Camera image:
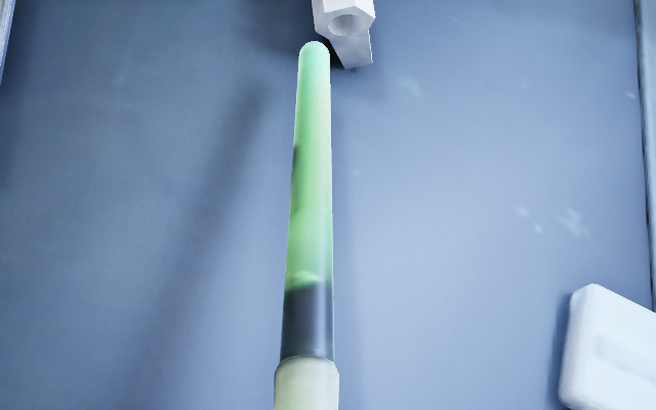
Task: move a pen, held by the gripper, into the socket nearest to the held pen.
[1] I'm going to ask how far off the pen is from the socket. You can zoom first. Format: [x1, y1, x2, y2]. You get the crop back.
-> [210, 0, 420, 210]
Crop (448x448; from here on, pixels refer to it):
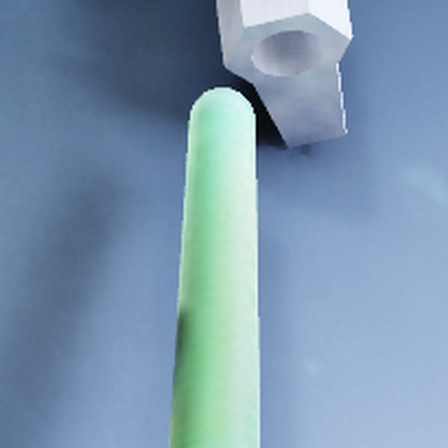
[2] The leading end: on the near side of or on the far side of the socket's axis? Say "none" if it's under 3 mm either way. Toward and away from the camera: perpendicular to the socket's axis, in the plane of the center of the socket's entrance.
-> none
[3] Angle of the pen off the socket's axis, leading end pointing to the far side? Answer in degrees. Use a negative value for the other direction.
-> 17
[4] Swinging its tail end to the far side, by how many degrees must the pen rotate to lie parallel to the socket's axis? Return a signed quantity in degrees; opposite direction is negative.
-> 17
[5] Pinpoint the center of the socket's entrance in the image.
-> [288, 53]
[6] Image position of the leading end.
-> [222, 107]
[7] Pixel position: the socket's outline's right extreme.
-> [325, 48]
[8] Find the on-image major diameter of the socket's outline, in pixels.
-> 73 px
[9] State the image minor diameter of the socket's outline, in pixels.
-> 45 px
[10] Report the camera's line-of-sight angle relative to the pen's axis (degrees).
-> 38°
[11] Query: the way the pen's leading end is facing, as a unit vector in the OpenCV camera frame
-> [0.00, -0.77, 0.64]
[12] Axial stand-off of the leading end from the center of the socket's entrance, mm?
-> 8 mm
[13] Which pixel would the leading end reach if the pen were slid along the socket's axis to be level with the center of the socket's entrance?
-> [216, 57]
